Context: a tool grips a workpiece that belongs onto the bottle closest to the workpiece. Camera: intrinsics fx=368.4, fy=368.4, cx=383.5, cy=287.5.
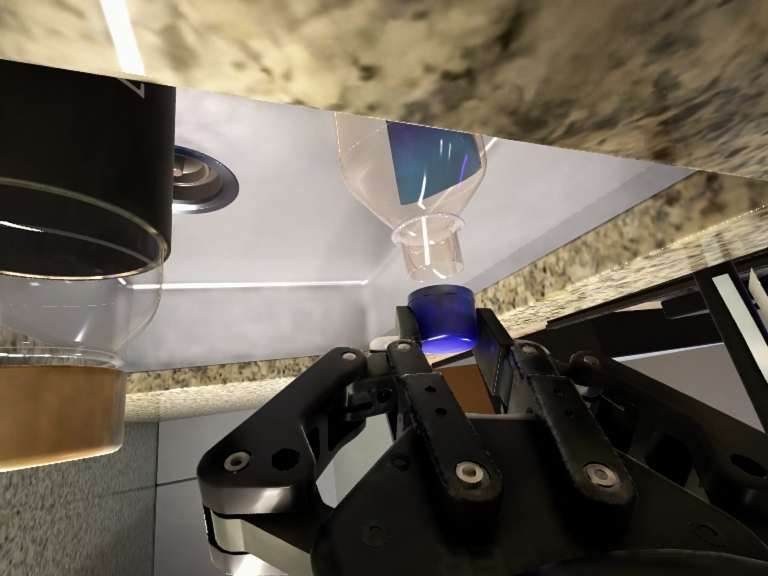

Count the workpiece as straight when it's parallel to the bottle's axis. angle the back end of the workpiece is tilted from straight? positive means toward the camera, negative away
+7°
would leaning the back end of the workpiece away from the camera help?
yes
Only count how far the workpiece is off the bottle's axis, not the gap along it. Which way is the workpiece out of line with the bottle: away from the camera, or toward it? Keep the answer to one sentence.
It is out of line away from the camera.
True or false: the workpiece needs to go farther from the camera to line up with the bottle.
False
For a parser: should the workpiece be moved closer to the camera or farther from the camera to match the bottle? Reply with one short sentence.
It should be moved closer to the camera.
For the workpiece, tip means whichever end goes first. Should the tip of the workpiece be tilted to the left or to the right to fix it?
The tip should be tilted to the left.
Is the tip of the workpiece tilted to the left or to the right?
The tip is tilted to the right.
